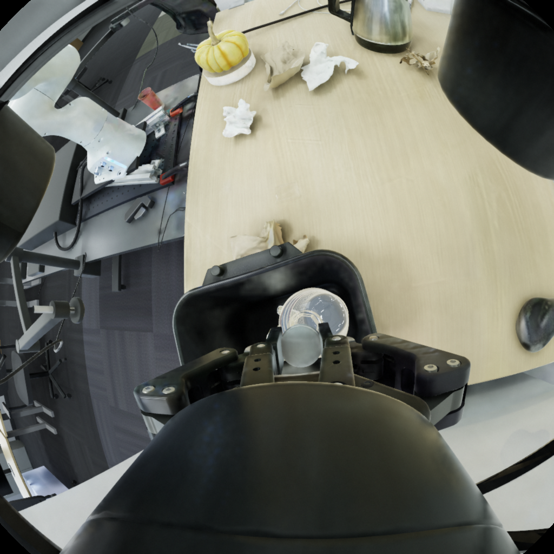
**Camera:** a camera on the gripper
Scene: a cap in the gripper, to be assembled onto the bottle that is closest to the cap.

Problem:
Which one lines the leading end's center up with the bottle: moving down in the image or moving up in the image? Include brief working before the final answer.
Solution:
Leading end at [301, 345], bottle at [304, 328]
Gap along the axis ≈ 9.7 mm
Pushed straight on, it lands at [303, 342]
Its miss has a component of 14.1 px down in the image
Scale that way ≈ 1.37 px/mm
Offset = 14.1 / 1.37 = 10.3 mm
Answer: up
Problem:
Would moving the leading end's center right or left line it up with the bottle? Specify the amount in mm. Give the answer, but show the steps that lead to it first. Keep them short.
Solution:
Leading end at [301, 345], bottle at [304, 328]
Gap along the axis ≈ 9.7 mm
Pushed straight on, it lands at [303, 342]
Its miss has a component of 0.3 px left
Scale that way ≈ 1.37 px/mm
Offset = 0.3 / 1.37 = 0.2 mm
Answer: right, 0.2 mm
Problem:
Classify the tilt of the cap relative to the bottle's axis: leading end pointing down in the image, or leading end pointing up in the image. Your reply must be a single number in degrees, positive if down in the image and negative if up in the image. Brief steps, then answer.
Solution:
Leading end at [301, 345]
10 mm back along its center line: [300, 346]
If it were straight, that would be at [298, 347]
The difference has a component of 0.7 px up in the image
At about 1.51 px/mm, that's 0.7 / 1.51 = 0.5 mm
Its rear end leans asin(0.5 / 10) = 3° that way, so its leading end points down in the image
Answer: +3
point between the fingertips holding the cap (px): [300, 338]
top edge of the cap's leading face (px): [301, 323]
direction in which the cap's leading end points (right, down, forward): [0.12, 0.15, 0.98]
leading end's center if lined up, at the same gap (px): [301, 330]
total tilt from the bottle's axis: 9 degrees
